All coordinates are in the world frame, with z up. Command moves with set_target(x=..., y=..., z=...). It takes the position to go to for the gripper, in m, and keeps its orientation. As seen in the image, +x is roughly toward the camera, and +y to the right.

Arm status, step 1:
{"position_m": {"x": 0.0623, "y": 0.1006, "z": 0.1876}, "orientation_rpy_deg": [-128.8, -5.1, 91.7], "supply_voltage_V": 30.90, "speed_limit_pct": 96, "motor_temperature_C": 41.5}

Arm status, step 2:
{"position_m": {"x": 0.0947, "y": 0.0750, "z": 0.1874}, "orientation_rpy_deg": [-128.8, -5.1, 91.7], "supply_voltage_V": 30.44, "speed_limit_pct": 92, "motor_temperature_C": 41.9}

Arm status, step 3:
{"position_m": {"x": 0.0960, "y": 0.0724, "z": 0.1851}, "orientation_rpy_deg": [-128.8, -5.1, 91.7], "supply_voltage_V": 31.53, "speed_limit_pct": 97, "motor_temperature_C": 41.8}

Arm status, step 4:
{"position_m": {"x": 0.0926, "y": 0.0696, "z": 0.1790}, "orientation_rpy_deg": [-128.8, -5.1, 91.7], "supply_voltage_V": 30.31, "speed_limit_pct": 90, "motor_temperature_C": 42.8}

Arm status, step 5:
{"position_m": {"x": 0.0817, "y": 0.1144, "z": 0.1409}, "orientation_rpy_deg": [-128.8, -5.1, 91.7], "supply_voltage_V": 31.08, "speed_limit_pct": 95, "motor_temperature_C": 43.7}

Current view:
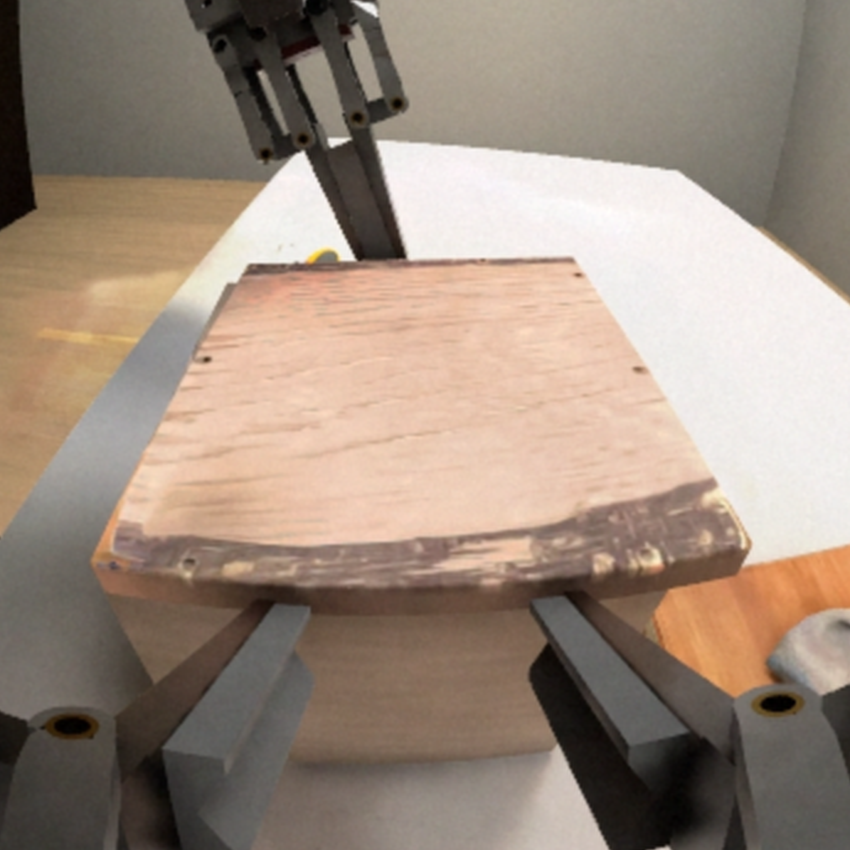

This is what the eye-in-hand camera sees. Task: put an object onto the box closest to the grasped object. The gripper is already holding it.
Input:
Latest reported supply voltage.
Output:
31.08 V
